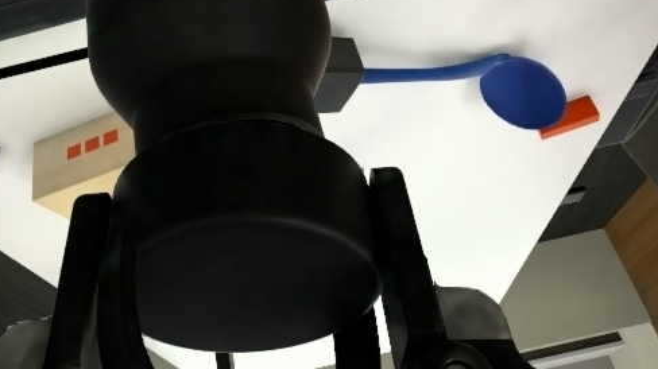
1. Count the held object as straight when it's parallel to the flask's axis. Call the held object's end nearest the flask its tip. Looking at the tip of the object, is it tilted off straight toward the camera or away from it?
Away

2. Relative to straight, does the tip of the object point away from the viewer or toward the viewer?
away

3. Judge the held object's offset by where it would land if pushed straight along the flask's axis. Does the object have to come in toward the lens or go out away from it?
out

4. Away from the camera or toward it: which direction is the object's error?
Toward the camera.

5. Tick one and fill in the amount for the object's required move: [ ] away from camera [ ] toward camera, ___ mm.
Away from camera, 15.1 mm

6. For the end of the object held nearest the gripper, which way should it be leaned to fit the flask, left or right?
right
